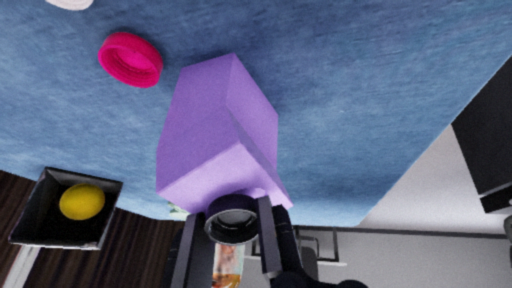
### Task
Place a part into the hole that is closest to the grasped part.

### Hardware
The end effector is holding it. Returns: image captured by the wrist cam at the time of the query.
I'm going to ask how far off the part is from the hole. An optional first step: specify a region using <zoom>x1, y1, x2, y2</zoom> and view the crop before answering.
<zoom>190, 150, 320, 280</zoom>
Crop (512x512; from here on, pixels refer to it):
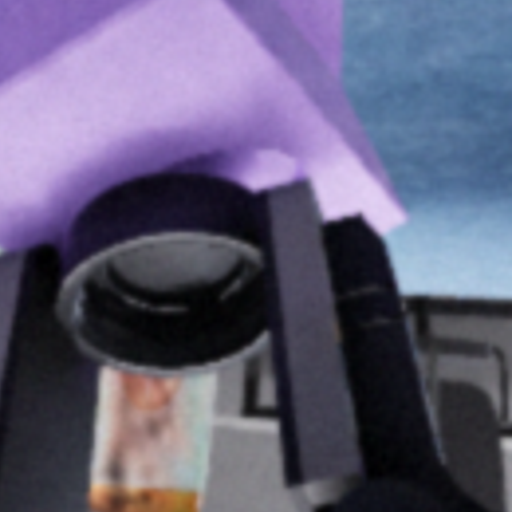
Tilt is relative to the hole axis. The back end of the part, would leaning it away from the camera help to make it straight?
Yes
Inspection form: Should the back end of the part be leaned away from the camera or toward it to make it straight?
The back end should be leaned 8° away from the camera.
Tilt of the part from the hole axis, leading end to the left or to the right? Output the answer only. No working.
right
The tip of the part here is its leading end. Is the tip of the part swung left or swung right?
It's swung right.
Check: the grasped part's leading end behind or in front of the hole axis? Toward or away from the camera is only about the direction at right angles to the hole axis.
in front
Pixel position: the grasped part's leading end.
[175, 242]
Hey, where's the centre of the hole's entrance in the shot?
[210, 219]
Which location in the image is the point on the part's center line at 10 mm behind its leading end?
[176, 308]
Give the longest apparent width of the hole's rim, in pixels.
219
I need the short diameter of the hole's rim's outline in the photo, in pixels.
121
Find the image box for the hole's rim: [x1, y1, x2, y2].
[103, 147, 312, 284]
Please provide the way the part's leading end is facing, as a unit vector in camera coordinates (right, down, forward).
[-0.09, -0.57, 0.82]
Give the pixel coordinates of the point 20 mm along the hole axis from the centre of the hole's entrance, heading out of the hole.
[253, 354]
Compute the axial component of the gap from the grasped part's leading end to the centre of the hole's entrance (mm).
3
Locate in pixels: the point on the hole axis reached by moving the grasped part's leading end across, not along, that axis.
[217, 240]
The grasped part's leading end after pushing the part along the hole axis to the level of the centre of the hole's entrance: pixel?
[169, 221]
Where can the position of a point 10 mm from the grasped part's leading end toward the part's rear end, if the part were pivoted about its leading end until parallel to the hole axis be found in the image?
[194, 310]
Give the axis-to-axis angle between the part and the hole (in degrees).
14
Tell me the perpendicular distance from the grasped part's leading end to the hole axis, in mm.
6
